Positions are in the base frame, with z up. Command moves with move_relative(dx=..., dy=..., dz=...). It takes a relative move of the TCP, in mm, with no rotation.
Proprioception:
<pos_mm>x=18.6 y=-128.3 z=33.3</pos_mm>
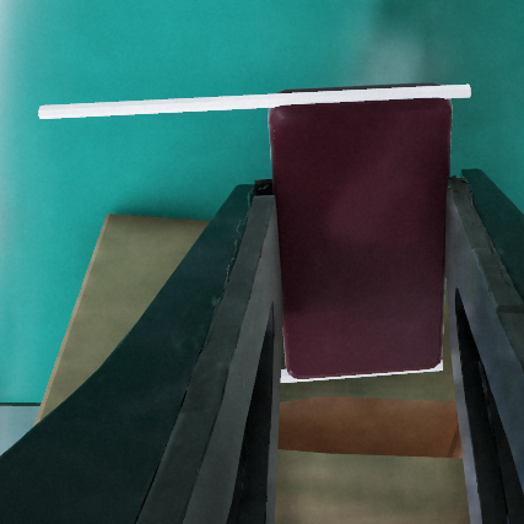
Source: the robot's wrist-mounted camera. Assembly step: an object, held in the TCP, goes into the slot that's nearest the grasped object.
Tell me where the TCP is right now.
x=18.6 y=-128.3 z=33.3

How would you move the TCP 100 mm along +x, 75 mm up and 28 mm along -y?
move_relative(dx=100.0, dy=-28.0, dz=75.0)
